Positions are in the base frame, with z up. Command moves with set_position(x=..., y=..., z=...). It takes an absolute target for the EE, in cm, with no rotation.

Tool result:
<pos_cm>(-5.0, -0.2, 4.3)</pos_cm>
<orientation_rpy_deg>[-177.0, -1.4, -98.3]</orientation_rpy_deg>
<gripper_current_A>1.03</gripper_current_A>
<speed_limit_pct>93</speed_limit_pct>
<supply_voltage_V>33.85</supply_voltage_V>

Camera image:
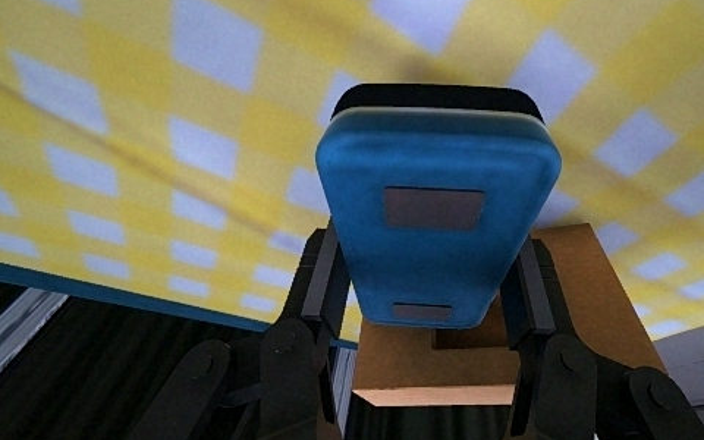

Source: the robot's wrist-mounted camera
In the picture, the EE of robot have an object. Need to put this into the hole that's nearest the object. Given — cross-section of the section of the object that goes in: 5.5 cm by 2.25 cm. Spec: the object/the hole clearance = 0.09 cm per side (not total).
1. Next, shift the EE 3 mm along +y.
set_position(x=-5.0, y=0.1, z=4.3)
